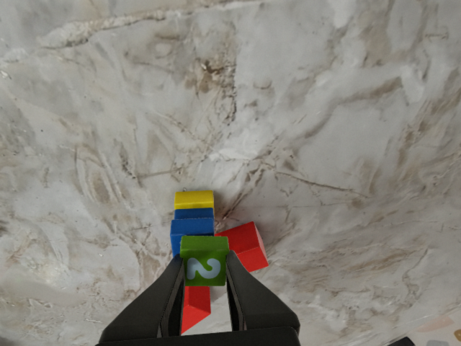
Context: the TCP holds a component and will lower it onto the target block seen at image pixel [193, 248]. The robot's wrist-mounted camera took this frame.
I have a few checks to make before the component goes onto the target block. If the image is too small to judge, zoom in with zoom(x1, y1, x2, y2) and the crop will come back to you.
zoom(140, 200, 250, 310)
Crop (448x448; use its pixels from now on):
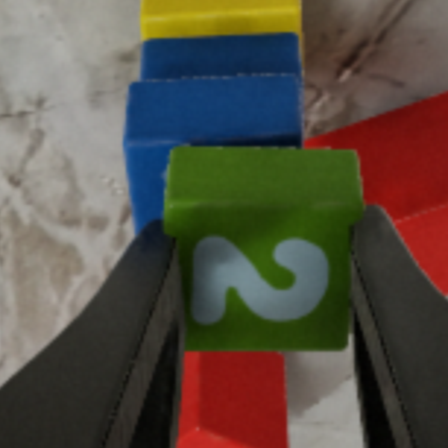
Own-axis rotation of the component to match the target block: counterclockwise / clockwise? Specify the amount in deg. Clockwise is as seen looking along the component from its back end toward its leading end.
counterclockwise, 5.4°
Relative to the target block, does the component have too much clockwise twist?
Yes.
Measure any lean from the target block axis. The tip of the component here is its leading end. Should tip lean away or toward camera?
toward
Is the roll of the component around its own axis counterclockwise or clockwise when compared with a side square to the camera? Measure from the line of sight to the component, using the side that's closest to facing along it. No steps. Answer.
clockwise
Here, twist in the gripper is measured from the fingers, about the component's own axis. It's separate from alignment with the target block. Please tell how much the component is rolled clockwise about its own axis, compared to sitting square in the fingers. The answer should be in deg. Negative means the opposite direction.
5.5
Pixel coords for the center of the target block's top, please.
[216, 199]
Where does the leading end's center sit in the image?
[260, 218]
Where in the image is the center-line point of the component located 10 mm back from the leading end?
[260, 263]
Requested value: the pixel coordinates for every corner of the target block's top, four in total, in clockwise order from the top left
[118, 145], [302, 133], [304, 248], [137, 261]
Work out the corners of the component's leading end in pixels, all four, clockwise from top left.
[170, 141], [358, 145], [342, 289], [166, 288]
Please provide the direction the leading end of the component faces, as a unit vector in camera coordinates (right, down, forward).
[-0.09, -0.40, 0.91]
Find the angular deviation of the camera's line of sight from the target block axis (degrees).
50.0°
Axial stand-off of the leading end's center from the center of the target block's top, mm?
4.8 mm
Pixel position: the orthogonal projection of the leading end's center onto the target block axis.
[216, 223]
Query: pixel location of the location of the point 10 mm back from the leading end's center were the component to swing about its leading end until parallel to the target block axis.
[262, 272]
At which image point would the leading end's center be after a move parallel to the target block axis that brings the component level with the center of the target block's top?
[259, 194]
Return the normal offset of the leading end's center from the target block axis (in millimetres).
6.9 mm
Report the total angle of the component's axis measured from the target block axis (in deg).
11.0°
